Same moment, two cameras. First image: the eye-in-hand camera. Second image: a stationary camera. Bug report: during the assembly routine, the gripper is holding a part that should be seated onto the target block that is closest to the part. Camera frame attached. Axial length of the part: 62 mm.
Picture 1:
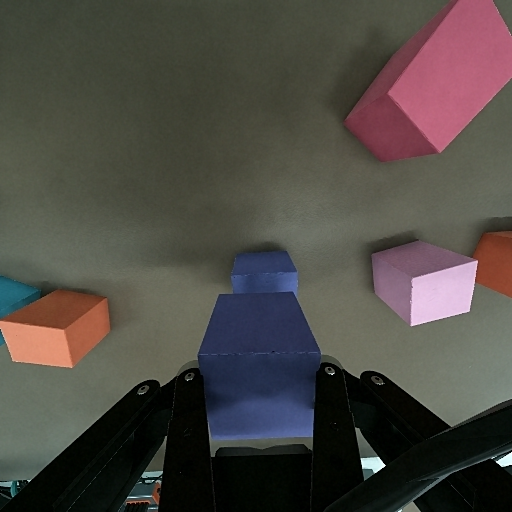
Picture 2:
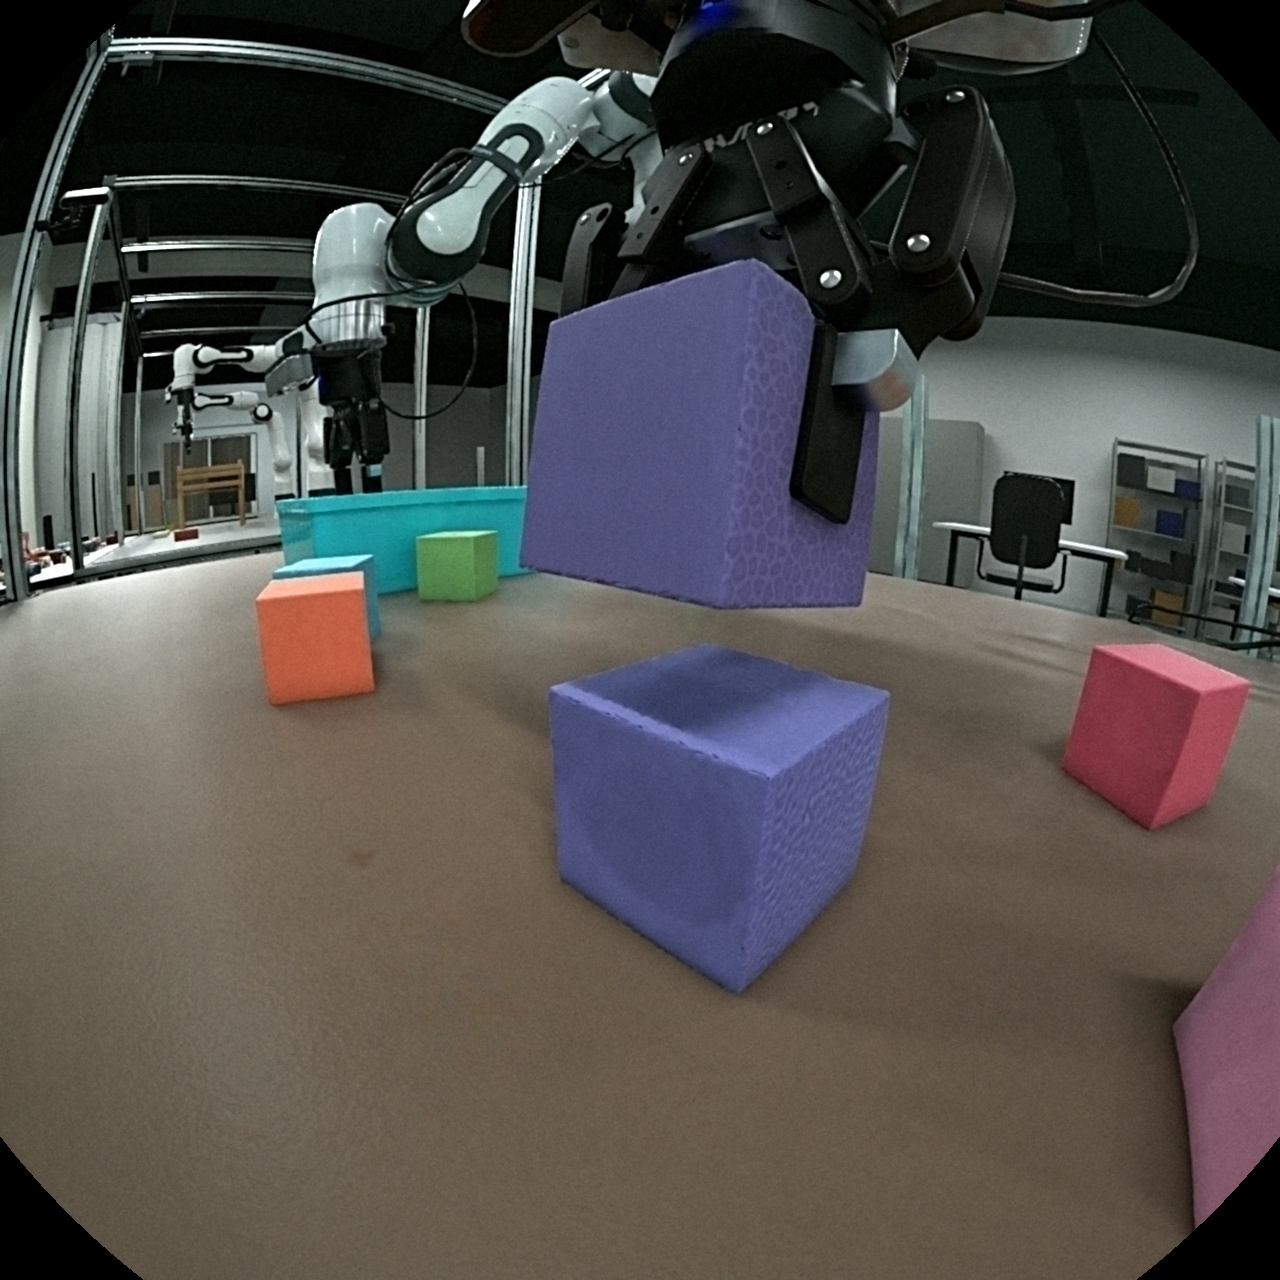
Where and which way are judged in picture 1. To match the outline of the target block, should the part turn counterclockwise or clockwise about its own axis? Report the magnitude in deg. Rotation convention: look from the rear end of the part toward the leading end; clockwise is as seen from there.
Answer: Counterclockwise, 1°

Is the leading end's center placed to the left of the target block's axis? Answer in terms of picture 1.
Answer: Yes

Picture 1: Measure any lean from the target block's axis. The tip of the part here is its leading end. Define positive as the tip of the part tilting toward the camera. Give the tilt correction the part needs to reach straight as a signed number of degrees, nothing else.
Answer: 7

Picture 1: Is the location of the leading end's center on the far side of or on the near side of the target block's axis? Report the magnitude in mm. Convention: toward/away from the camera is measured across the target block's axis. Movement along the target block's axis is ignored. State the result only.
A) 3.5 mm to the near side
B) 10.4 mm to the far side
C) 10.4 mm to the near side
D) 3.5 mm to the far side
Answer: D

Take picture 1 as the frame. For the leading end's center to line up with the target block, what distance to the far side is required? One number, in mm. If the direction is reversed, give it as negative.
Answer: -3.5
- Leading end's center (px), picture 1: [257, 323]
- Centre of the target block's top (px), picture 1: [265, 301]
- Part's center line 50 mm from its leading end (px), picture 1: [259, 379]
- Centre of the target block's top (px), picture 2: [728, 689]
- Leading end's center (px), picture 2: [694, 586]
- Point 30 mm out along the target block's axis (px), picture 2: [736, 564]
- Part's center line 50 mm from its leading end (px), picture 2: [717, 377]
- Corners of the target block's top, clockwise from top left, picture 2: [545, 684], [706, 639], [893, 689], [767, 781]
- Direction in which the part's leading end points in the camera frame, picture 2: [-0.11, 0.98, 0.19]
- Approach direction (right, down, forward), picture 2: [-0.02, 0.96, 0.27]
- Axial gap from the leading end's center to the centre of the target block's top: 23.9 mm
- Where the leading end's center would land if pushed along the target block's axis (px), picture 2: [689, 682]
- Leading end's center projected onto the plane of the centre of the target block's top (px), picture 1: [256, 305]

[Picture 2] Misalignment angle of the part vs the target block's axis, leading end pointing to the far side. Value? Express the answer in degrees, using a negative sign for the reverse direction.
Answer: -5

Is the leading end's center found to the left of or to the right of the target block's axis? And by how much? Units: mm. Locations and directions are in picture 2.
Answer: Left, 9.5 mm
